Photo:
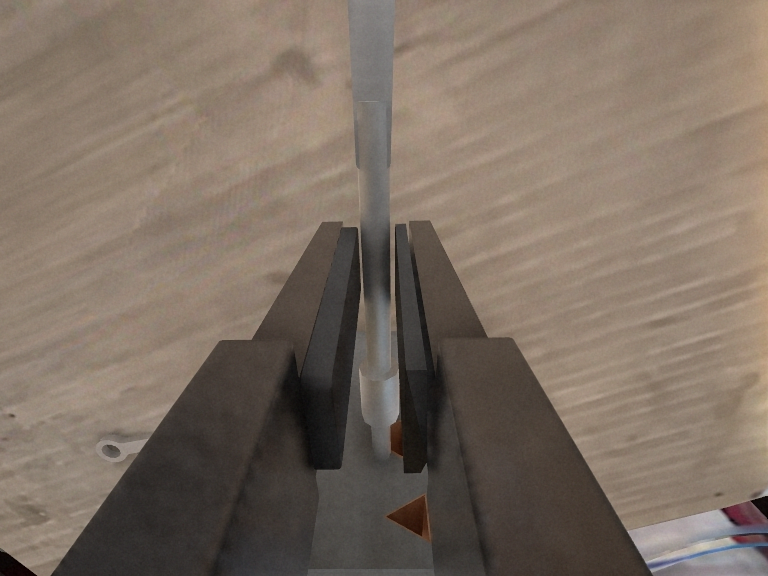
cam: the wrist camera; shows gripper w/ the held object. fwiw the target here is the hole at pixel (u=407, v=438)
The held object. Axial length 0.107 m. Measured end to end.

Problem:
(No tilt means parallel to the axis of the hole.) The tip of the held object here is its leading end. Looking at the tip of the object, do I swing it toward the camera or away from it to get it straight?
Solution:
Toward
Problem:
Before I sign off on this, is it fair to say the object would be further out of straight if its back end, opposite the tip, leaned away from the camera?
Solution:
No
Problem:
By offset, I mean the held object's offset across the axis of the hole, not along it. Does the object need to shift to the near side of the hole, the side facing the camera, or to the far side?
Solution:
far
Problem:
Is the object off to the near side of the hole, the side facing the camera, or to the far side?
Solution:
near
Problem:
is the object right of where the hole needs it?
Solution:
no
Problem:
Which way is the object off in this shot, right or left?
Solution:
It's off to the left.
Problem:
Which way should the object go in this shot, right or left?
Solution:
It should go right.
